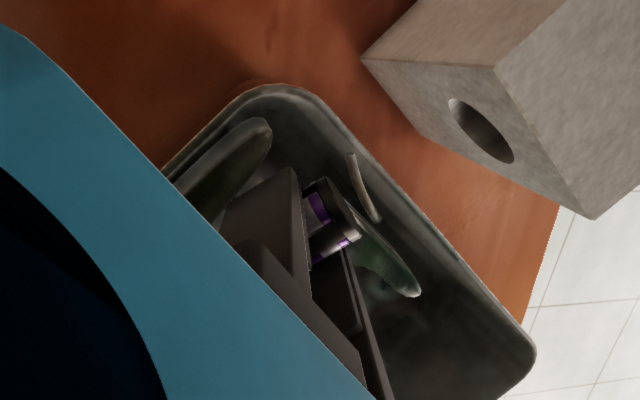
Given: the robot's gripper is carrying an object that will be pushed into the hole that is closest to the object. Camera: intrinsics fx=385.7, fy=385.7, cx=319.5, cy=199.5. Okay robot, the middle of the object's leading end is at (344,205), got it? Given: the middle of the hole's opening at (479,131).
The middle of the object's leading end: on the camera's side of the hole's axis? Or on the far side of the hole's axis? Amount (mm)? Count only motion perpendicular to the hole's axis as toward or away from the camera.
far side, 2 mm

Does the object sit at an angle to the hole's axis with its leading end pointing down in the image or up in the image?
down
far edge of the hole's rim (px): (470,137)
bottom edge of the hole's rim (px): (511,163)
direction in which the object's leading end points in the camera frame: [0.85, -0.51, -0.15]
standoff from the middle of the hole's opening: 42 mm
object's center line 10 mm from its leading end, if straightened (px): (320,227)
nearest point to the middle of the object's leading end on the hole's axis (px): (367,231)
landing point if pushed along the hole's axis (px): (452,107)
